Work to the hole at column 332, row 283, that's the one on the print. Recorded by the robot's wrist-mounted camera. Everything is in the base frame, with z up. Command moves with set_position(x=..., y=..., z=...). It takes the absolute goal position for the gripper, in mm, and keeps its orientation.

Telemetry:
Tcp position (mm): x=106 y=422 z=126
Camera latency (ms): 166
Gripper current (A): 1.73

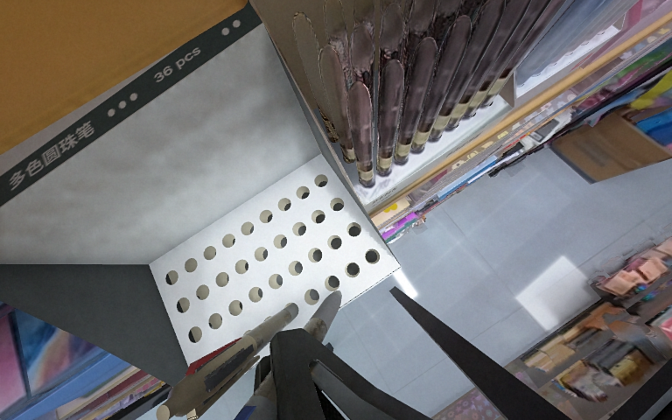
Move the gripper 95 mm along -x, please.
set_position(x=11, y=422, z=126)

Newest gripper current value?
1.73 A
